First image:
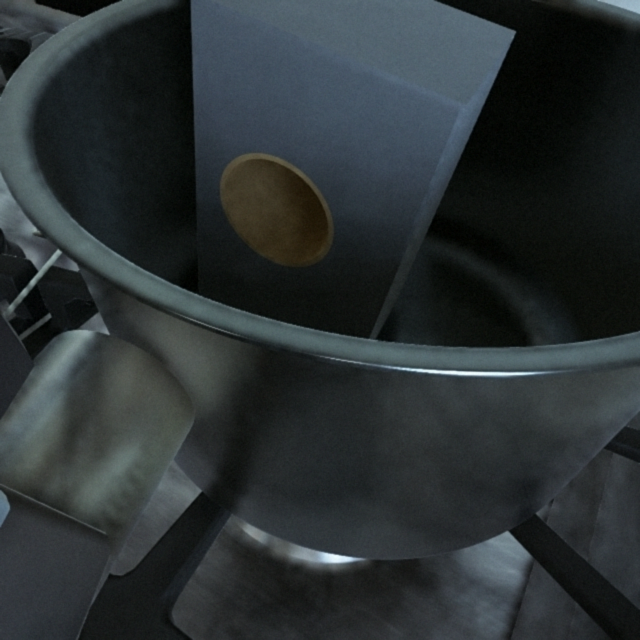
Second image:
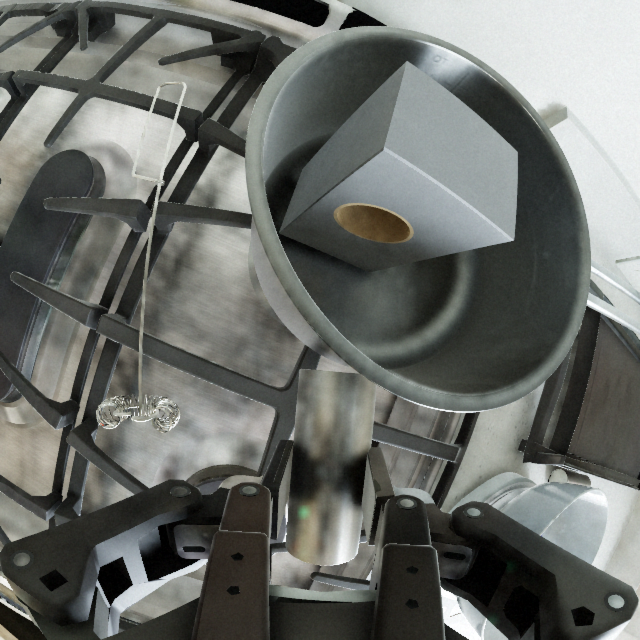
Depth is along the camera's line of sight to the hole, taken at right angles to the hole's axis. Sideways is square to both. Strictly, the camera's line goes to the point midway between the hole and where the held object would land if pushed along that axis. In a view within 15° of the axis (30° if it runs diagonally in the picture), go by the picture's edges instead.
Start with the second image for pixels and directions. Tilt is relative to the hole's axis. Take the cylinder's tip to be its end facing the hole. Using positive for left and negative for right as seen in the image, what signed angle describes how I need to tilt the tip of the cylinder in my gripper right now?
-11.6°
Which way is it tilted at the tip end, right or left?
left
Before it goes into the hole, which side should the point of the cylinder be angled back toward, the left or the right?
It should be angled back toward the right.
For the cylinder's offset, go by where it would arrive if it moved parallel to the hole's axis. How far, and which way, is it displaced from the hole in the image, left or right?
3 mm right
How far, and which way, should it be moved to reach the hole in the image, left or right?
3 mm left
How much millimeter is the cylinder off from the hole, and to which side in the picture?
3 mm to the right
